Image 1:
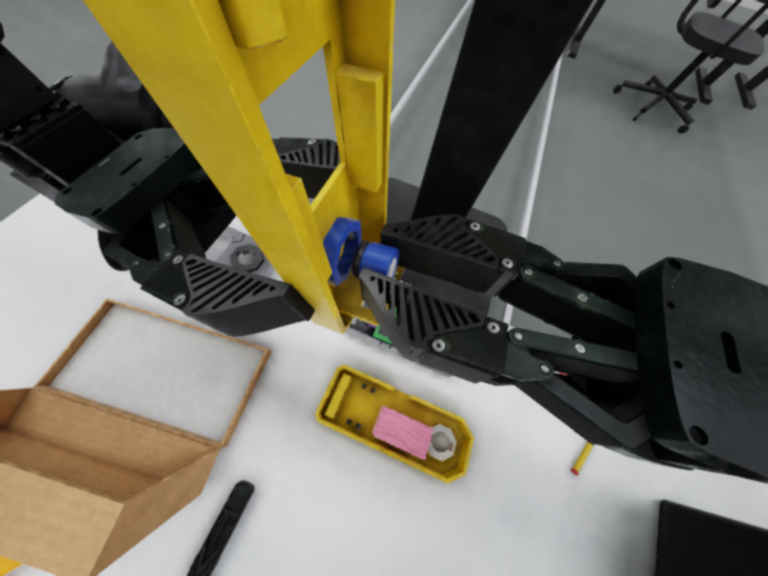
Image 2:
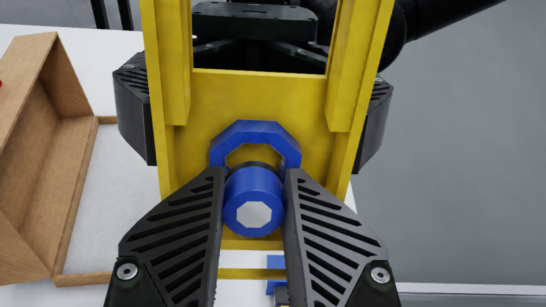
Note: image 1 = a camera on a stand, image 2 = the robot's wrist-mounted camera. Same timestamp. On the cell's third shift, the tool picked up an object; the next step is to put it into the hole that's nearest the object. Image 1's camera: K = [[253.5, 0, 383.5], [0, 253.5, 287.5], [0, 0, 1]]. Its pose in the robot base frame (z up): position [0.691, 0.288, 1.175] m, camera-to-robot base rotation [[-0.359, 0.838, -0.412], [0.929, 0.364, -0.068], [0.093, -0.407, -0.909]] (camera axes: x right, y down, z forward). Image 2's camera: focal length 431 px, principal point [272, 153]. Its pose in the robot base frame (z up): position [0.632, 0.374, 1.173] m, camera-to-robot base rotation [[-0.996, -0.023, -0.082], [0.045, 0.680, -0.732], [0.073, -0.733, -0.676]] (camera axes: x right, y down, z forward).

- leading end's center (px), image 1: [359, 258]
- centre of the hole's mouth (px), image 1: [348, 253]
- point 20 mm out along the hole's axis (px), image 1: [381, 265]
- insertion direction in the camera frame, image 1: [-0.93, -0.33, 0.15]
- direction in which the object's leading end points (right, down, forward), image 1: [-0.93, -0.30, 0.22]
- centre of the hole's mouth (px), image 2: [254, 168]
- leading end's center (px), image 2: [253, 180]
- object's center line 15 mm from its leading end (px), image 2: [253, 206]
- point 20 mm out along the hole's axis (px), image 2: [255, 204]
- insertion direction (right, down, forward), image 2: [-0.05, -0.61, 0.79]
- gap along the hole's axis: 6.8 mm
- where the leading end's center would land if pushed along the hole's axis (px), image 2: [252, 169]
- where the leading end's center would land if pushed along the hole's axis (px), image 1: [347, 255]
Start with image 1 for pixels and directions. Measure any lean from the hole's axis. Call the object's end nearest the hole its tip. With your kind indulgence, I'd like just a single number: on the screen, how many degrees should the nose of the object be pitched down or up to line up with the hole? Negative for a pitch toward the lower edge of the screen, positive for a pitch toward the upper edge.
+2°
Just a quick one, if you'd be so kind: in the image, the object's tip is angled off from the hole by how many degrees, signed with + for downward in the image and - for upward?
+2°
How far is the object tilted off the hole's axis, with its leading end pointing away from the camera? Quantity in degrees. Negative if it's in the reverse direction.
4
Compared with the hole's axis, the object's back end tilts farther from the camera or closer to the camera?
closer
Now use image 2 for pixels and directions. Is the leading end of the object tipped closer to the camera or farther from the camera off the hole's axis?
farther
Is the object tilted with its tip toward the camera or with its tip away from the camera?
It's tilted 4° with its tip away from the camera.
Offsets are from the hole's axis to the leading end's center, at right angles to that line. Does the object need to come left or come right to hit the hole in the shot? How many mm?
Right, 0.7 mm
